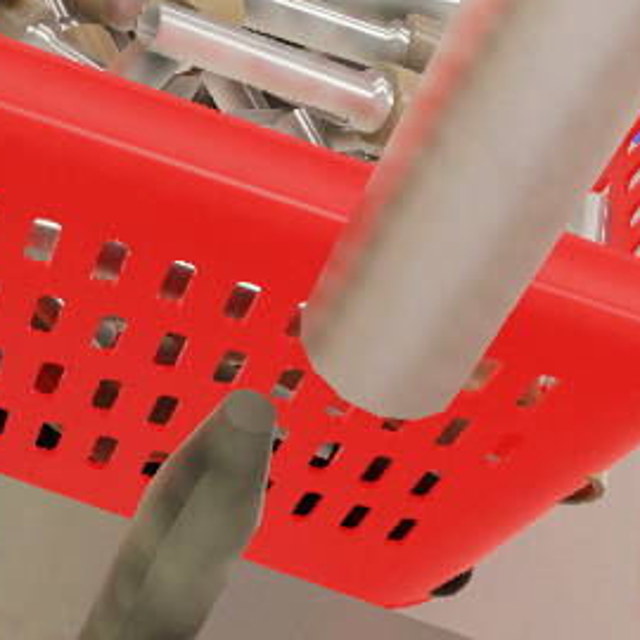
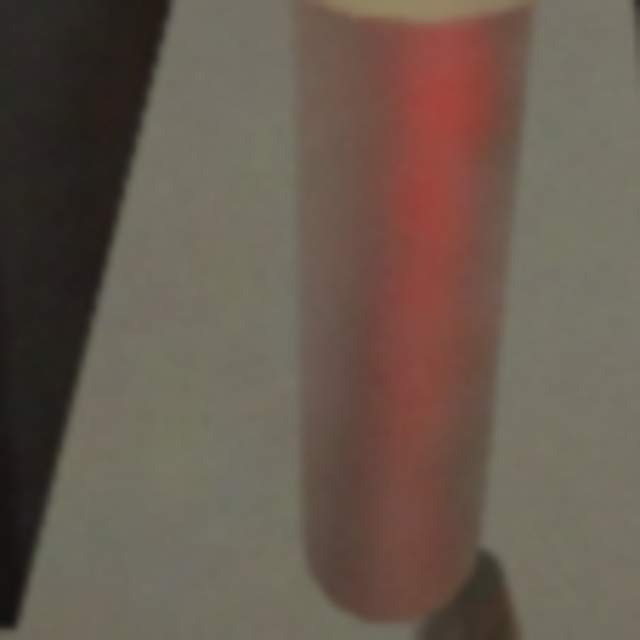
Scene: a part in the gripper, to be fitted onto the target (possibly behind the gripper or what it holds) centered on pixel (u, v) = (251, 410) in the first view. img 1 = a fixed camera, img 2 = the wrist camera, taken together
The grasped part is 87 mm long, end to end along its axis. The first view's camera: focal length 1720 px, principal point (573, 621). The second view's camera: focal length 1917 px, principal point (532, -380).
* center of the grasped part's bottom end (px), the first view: (382, 349)
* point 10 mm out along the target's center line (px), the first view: (294, 323)
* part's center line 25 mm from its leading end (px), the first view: (536, 83)
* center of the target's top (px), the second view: (475, 575)
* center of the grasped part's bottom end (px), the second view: (392, 531)
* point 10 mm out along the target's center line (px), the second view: (482, 505)
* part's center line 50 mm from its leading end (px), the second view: (411, 59)
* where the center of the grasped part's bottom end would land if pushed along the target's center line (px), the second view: (389, 601)
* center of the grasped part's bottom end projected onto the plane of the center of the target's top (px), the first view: (335, 432)

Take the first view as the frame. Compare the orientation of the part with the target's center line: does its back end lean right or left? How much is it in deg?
0°

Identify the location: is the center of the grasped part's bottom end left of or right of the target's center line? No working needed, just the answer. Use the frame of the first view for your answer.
right

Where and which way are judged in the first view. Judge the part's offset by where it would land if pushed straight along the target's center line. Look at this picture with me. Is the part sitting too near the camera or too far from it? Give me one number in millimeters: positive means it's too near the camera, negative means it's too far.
-2.1 mm

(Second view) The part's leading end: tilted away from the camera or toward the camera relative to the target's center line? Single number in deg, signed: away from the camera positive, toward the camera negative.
1

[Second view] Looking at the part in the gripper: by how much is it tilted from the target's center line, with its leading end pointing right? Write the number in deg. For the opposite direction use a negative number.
0
